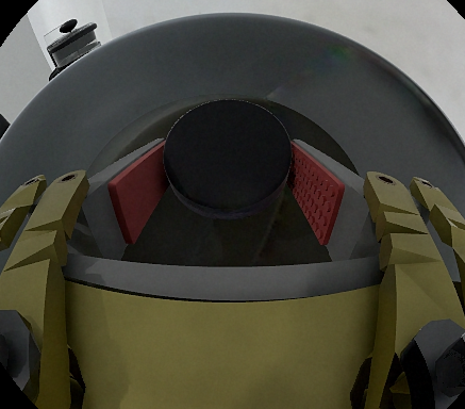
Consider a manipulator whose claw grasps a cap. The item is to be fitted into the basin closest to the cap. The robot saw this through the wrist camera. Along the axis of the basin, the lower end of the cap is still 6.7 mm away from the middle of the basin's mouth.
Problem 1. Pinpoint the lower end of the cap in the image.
(227, 160)
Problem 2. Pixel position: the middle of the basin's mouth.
(206, 165)
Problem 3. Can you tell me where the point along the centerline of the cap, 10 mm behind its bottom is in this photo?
(227, 149)
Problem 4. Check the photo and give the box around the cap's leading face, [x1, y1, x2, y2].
[168, 114, 288, 220]
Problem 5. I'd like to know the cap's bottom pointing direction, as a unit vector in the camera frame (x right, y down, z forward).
[-0.04, 0.29, 0.96]
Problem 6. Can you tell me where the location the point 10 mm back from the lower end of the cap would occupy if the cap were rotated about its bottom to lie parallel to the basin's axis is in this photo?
(227, 146)
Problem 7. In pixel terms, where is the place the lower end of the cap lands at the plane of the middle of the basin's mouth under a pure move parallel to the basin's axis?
(228, 168)
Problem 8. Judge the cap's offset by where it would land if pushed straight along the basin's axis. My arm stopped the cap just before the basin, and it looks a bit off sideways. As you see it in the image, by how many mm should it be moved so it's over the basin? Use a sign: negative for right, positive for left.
+11 mm
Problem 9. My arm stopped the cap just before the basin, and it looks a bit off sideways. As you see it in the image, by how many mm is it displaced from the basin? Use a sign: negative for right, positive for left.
-11 mm
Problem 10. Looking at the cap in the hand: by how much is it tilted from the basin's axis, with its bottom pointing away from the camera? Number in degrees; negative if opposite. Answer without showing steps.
9
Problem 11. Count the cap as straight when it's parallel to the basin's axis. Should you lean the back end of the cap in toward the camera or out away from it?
away
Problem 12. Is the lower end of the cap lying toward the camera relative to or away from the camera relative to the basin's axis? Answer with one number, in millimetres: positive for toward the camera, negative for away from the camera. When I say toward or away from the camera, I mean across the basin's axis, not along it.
4
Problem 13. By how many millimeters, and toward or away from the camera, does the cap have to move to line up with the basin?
4 mm away from the camera.
